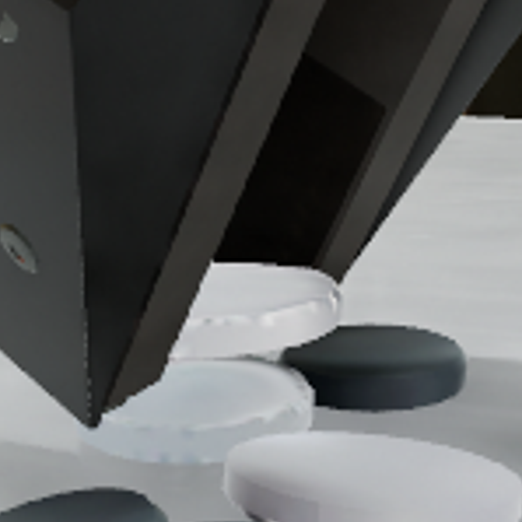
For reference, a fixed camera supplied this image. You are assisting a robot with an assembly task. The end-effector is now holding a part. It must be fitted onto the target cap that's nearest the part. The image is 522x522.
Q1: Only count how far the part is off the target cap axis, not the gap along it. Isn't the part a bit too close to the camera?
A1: Yes
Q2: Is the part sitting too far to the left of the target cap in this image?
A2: No
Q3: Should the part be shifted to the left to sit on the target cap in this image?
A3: Yes
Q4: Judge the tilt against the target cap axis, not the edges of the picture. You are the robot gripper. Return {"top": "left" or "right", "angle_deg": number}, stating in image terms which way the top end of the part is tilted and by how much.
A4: {"top": "left", "angle_deg": 2}
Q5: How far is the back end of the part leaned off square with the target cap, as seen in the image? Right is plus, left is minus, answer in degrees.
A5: -2°
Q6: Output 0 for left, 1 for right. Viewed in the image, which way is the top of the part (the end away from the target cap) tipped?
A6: 0
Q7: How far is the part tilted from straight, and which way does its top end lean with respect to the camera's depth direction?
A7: 3 degrees, top end away from the camera
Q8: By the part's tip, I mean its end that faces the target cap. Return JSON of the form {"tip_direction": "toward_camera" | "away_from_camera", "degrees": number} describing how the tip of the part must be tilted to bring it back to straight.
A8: {"tip_direction": "away_from_camera", "degrees": 3}
